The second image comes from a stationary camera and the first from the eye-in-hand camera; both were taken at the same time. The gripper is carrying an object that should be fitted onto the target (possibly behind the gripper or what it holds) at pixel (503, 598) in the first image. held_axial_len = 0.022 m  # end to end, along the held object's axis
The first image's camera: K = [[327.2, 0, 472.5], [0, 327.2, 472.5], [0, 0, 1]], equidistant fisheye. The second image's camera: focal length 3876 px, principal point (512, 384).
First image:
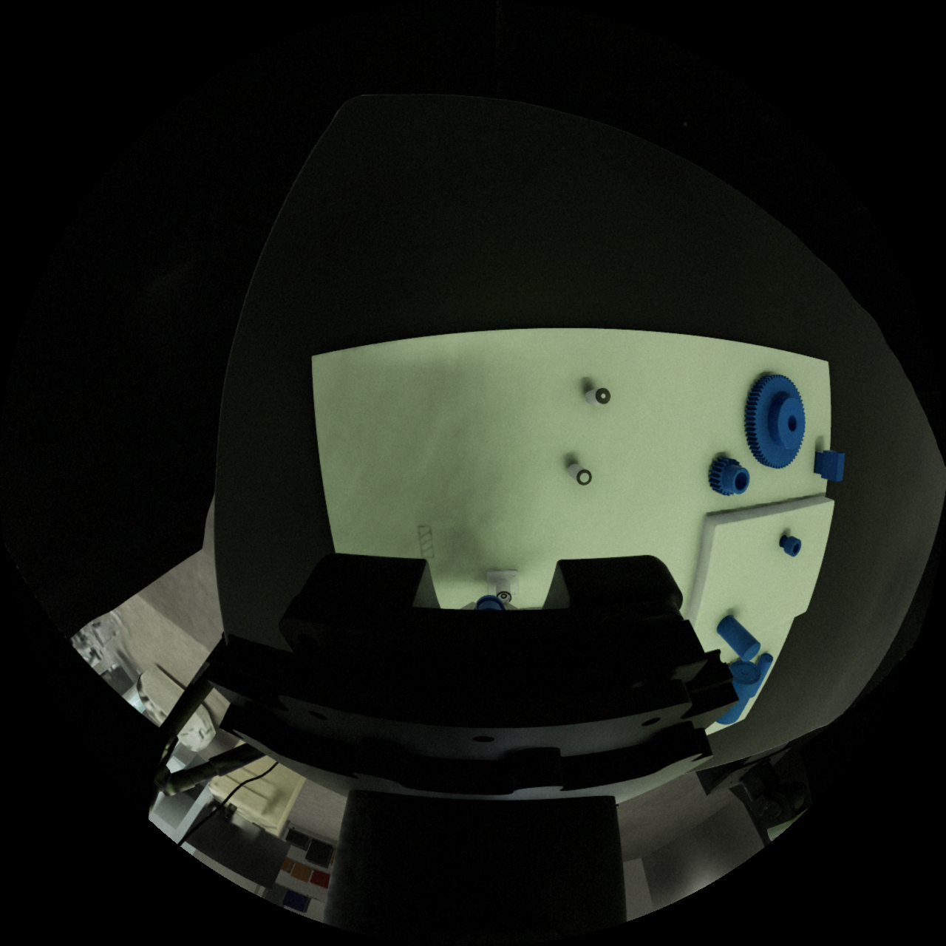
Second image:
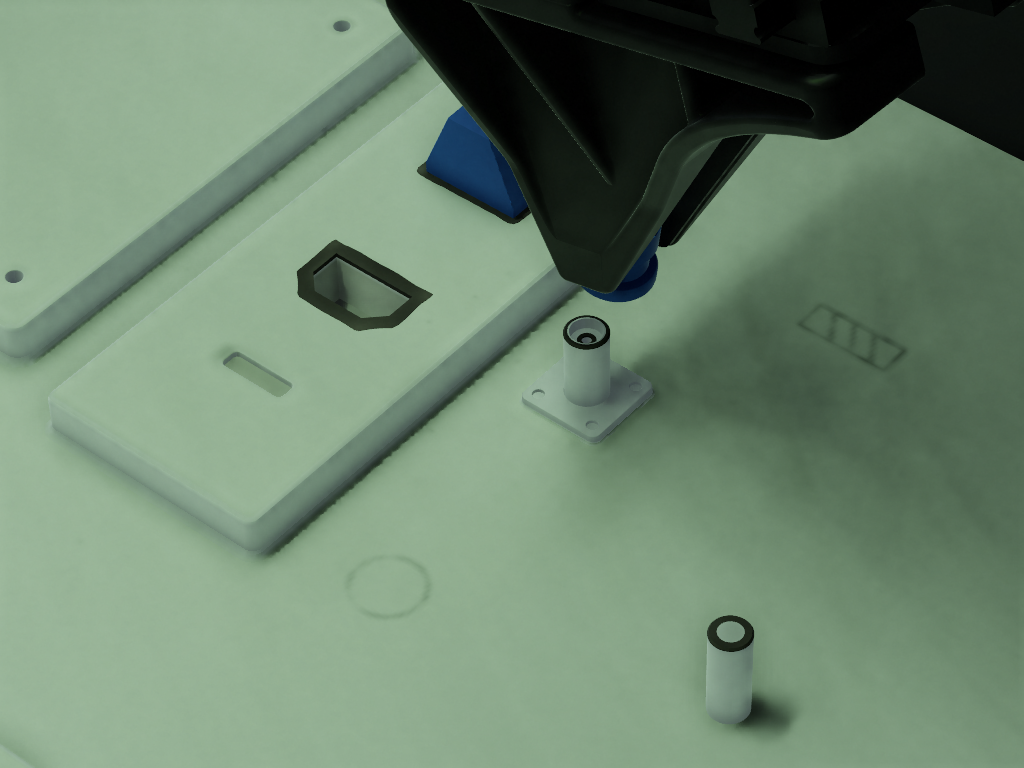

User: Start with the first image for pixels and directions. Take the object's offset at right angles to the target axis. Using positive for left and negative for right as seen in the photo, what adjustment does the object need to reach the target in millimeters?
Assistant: -8 mm
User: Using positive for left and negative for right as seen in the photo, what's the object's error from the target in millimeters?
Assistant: +8 mm
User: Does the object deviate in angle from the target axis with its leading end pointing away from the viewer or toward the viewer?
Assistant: away
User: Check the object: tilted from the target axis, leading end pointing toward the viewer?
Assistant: no
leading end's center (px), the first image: (489, 607)
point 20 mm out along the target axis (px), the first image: (505, 619)
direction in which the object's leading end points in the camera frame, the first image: [0.05, -0.03, 1.00]
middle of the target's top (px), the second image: (586, 330)
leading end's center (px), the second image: (614, 271)
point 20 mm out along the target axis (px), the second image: (585, 248)
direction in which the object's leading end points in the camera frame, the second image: [-0.08, 0.62, 0.78]
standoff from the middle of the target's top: 9 mm
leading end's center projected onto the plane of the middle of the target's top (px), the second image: (615, 307)
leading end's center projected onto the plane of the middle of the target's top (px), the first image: (489, 598)
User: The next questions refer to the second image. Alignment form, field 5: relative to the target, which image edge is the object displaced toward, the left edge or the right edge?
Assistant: Right edge
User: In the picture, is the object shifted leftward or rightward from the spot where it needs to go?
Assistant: It's shifted rightward.
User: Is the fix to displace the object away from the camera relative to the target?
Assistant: No
